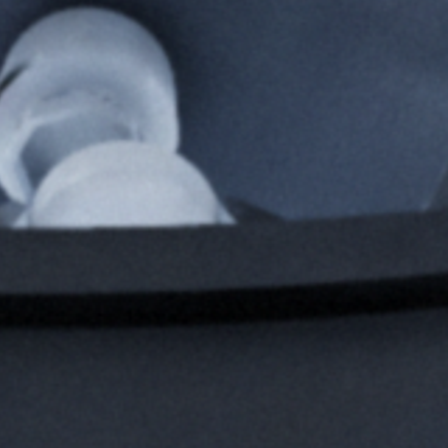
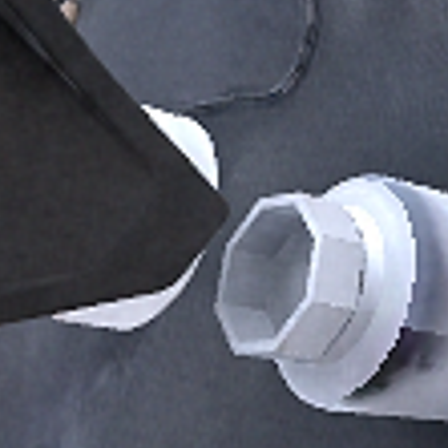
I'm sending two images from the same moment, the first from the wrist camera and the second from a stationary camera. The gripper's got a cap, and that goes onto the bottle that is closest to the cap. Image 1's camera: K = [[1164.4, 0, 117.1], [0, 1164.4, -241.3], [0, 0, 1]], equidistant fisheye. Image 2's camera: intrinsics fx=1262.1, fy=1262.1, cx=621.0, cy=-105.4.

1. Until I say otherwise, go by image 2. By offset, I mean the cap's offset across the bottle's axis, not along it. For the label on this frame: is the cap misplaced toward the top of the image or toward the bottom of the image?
Top
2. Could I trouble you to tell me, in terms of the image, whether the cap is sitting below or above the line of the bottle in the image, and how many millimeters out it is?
Above, 3.3 mm
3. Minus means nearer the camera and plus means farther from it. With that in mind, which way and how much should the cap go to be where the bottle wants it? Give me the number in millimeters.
-7.2 mm
